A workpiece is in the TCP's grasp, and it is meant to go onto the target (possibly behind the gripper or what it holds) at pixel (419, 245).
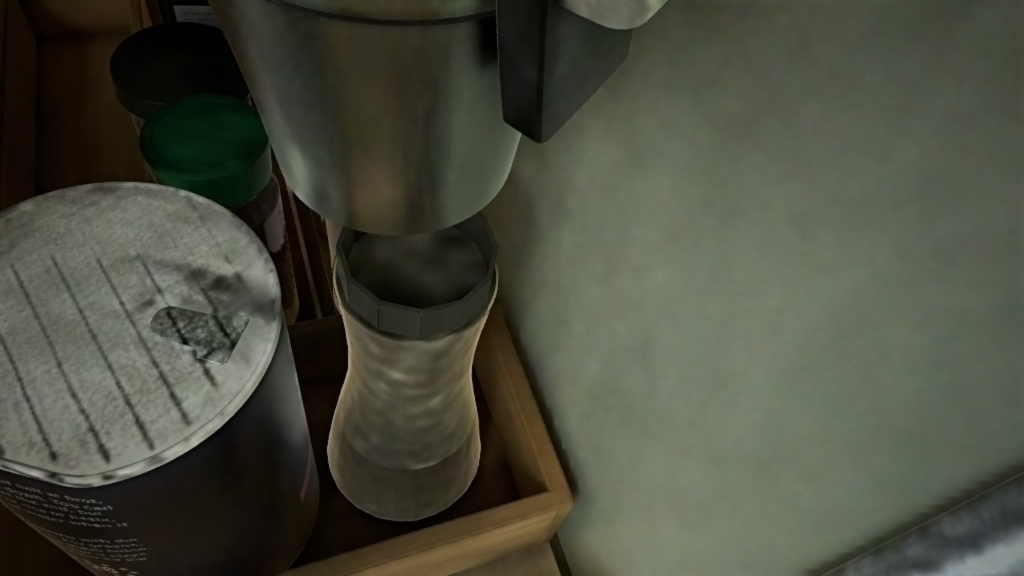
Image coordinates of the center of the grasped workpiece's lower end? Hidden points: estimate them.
[397, 143]
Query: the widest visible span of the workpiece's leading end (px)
236
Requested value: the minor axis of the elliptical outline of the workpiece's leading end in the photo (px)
171
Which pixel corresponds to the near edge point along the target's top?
[416, 313]
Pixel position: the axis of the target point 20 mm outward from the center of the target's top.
[422, 196]
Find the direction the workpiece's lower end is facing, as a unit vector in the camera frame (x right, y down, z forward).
[-0.11, 0.54, 0.83]
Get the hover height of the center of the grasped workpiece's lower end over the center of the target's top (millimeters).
50
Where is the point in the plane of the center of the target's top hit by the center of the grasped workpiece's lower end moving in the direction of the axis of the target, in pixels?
[394, 282]
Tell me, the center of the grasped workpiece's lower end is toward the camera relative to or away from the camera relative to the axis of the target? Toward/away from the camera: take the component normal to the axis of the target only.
toward
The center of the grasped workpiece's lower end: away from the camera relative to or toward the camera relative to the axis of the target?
toward
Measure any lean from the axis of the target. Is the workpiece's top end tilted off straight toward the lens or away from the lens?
Toward the lens, 2 degrees.
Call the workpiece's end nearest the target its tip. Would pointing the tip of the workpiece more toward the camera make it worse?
No
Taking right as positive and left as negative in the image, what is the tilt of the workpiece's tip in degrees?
2°
